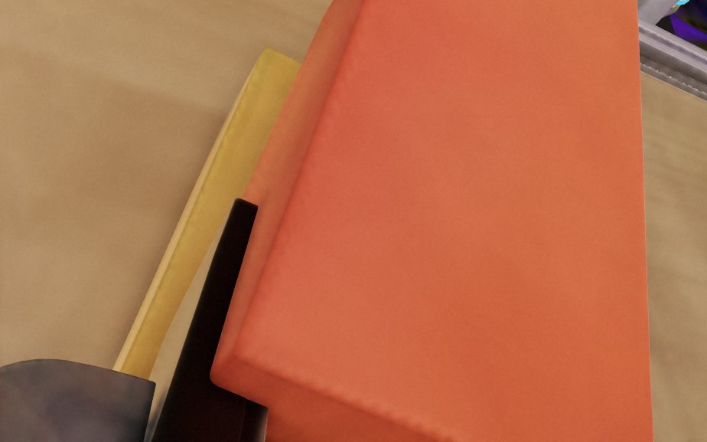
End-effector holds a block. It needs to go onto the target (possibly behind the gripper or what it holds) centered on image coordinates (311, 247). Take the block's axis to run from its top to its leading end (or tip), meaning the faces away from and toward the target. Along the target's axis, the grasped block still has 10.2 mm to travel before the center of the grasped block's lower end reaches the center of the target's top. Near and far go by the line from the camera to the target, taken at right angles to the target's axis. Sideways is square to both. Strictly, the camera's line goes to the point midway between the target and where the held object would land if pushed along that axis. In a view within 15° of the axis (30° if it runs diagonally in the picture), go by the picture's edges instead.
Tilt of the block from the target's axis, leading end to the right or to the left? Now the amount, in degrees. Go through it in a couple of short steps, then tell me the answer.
Leading end at (362, 242)
30 mm back along its center line: (478, 125)
If it were straight, that would be at (482, 127)
The difference has a component of 4.4 px to the left
At about 8.89 px/mm, that's 4.4 / 8.89 = 0.5 mm
Its top leans asin(0.5 / 30) = 1° that way, so its leading end points to the right
Answer: right, 1°
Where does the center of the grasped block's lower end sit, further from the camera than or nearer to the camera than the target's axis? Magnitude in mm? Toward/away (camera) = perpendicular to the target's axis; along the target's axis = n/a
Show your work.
Leading end at (362, 242), target at (311, 247)
Gap along the axis ≈ 10.2 mm
Pushed straight on, it lands at (333, 270)
Its miss has a component of 2.2 px nearer to the camera
Scale that way ≈ 5.29 px/mm
Offset = 2.2 / 5.29 = 0.4 mm
Answer: nearer, 0.4 mm
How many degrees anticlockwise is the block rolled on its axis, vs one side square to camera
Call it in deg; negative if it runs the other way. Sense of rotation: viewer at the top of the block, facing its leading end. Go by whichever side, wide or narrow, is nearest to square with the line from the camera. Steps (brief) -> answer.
Across its leading end, its midline runs from (246, 186) to (468, 294)
Square to the camera, that would run from (272, 153) to (452, 332)
So it's rolled about 24° anticlockwise
Answer: +24
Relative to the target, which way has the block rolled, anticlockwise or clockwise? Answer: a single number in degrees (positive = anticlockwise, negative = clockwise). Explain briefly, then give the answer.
Across its leading end, its midline runs from (246, 186) to (468, 294)
Matched to the target, that would run from (244, 190) to (468, 290)
So it's rolled about 2° clockwise
Answer: -2
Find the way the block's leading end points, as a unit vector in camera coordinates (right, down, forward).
[-0.47, 0.49, 0.74]
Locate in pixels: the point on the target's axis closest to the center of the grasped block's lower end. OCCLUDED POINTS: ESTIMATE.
(339, 217)
